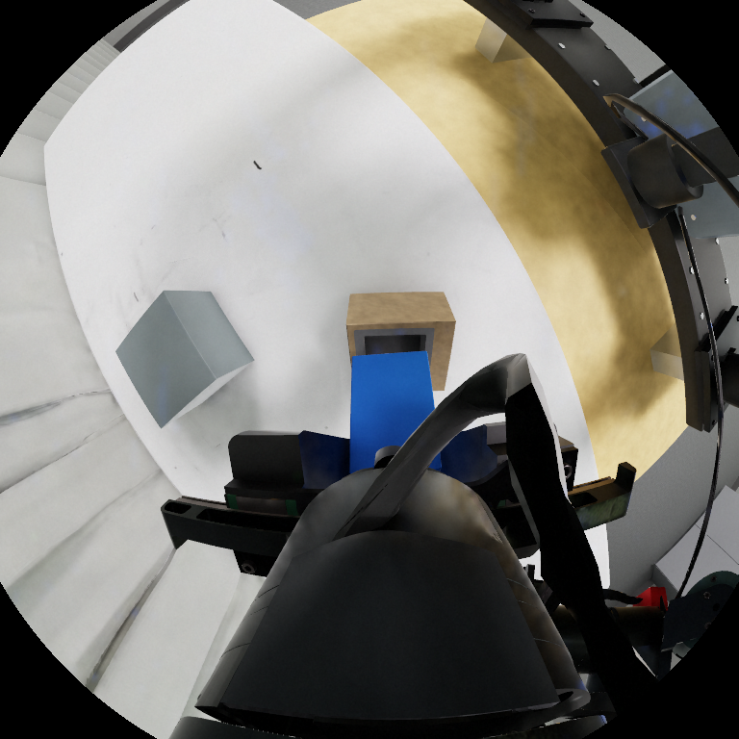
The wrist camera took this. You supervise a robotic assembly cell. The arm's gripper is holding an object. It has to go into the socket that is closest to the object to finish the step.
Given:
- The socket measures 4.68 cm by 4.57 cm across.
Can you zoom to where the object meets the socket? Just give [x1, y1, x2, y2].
[300, 230, 520, 450]
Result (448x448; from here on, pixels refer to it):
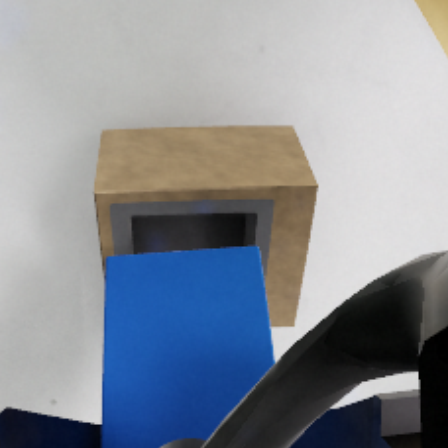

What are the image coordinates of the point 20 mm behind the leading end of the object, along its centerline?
(189, 348)

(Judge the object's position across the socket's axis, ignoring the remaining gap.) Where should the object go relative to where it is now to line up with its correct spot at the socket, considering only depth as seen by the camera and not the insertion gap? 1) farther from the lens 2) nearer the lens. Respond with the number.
1

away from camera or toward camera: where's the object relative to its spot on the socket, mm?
toward camera, 13.9 mm

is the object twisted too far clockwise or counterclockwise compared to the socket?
counterclockwise

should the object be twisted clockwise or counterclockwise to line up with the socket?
clockwise

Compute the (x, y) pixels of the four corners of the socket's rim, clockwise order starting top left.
(126, 216), (257, 212), (248, 307), (134, 310)

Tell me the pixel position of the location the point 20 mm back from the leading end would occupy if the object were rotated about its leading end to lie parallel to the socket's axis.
(189, 338)

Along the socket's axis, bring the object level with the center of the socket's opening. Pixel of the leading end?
(182, 236)

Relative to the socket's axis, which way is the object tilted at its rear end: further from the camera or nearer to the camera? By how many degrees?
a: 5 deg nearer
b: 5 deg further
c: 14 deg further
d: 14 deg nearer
c

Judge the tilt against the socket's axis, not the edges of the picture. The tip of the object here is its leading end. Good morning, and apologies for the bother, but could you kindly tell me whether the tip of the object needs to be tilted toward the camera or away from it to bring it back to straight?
Away

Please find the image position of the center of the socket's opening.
(192, 264)

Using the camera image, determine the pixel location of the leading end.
(186, 292)

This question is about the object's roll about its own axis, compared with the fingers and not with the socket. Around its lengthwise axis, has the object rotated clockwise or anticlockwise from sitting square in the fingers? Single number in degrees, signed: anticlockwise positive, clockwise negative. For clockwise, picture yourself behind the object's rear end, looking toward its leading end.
+1
